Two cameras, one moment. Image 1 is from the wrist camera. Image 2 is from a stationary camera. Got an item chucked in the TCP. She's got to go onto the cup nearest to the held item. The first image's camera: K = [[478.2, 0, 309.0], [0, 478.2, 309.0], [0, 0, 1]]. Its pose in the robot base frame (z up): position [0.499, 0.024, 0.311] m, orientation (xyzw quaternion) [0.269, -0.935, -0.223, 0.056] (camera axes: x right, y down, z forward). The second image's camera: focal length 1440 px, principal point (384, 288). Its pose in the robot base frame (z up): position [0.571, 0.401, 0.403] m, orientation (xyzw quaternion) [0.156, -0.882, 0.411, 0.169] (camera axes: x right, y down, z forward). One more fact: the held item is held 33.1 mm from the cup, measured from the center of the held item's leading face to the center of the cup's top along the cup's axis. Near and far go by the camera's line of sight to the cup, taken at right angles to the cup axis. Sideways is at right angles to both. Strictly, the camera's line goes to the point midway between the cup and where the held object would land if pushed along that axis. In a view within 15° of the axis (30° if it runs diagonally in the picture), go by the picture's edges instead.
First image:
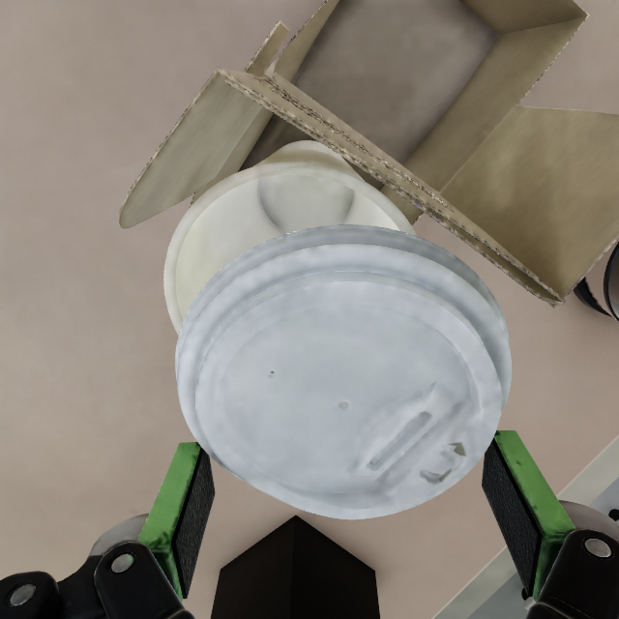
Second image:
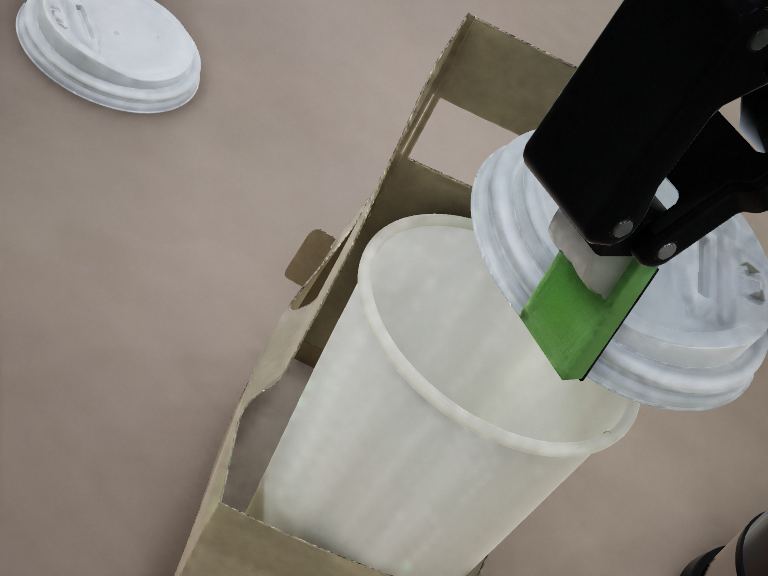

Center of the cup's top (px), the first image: (297, 299)
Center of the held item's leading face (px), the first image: (341, 379)
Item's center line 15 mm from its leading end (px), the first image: (344, 417)
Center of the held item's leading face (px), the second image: (618, 269)
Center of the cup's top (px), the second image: (506, 323)
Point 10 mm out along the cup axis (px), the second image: (523, 299)
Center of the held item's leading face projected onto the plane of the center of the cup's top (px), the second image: (557, 348)
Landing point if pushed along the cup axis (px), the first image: (336, 323)
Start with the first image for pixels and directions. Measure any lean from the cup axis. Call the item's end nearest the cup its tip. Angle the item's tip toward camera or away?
away
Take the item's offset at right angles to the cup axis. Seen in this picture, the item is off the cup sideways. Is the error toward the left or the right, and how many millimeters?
Toward the right, 13.4 mm
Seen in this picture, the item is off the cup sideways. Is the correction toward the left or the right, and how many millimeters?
Toward the left, 13.4 mm
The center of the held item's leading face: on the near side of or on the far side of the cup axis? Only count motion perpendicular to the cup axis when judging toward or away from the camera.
Far side
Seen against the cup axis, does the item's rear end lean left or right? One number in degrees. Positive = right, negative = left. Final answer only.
+1
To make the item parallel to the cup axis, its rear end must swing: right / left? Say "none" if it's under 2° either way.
none
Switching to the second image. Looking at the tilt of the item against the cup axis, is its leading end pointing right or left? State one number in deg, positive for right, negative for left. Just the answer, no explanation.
-4
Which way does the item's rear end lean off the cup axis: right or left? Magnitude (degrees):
Right, 4°
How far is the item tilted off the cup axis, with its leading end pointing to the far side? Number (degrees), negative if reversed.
+3
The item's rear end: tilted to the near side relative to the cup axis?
Yes
